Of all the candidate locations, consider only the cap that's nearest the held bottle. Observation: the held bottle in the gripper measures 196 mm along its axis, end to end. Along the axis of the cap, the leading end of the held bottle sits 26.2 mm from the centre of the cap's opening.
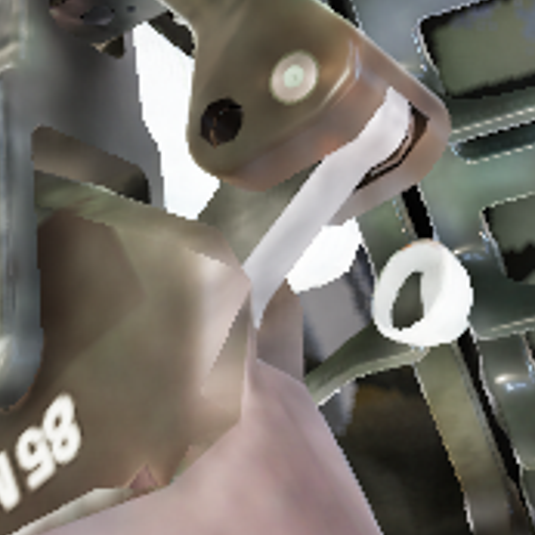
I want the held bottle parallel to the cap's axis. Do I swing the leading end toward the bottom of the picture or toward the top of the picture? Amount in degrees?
down, 3°
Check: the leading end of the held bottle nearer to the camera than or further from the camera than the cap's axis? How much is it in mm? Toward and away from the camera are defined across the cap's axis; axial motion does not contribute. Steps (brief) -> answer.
Leading end at (324, 242), cap at (408, 286)
Gap along the axis ≈ 26.2 mm
Pushed straight in, it lands at (384, 280)
Its miss has a component of 24.0 px further from the camera
Scale that way ≈ 2.04 px/mm
Offset = 24.0 / 2.04 = 11.8 mm
=> further, 11.8 mm
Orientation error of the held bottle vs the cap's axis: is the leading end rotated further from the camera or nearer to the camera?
further
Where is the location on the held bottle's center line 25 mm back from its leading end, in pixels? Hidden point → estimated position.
(274, 216)
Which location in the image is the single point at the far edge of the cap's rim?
(385, 271)
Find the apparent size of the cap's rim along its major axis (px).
92 px
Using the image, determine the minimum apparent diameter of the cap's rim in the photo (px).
58 px
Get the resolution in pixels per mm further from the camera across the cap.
2.1
